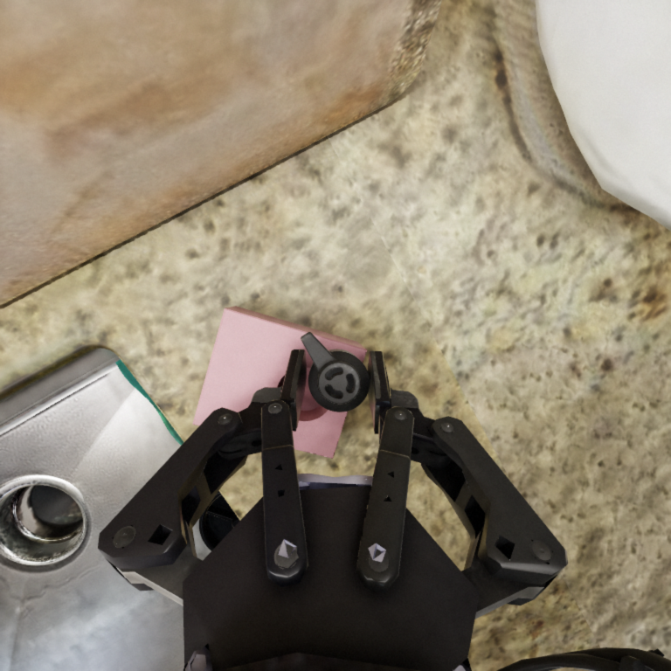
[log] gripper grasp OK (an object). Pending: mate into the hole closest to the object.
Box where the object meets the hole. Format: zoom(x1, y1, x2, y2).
zoom(250, 240, 440, 430)
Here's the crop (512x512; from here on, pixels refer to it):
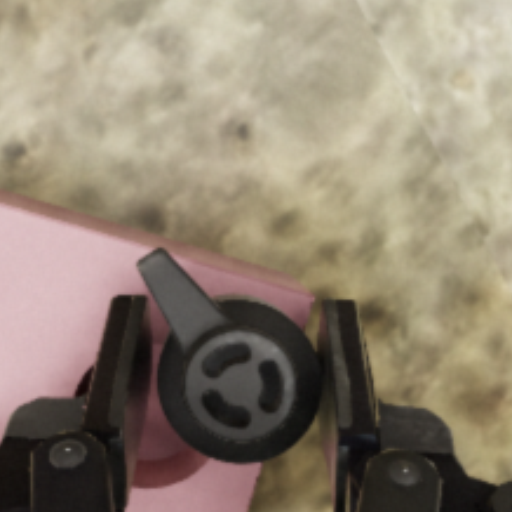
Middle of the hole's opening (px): (148, 415)
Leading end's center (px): (235, 366)
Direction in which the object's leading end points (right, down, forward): [-0.04, 0.02, 1.00]
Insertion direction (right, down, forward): [-0.10, -0.12, 0.99]
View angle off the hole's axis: 16.2 deg
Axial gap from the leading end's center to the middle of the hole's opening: 3.3 mm
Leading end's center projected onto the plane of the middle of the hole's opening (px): (234, 362)
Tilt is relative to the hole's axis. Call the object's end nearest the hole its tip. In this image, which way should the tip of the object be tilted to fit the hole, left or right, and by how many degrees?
Left, 1.8 degrees
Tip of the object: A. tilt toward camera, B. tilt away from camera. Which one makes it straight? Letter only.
A
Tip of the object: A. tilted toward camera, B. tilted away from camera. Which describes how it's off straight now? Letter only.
B
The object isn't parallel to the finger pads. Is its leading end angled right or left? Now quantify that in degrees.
Left, 2.4 deg
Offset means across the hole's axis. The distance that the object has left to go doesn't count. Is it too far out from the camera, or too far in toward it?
Too far in toward the camera, 6.6 mm.
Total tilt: 8.5 deg
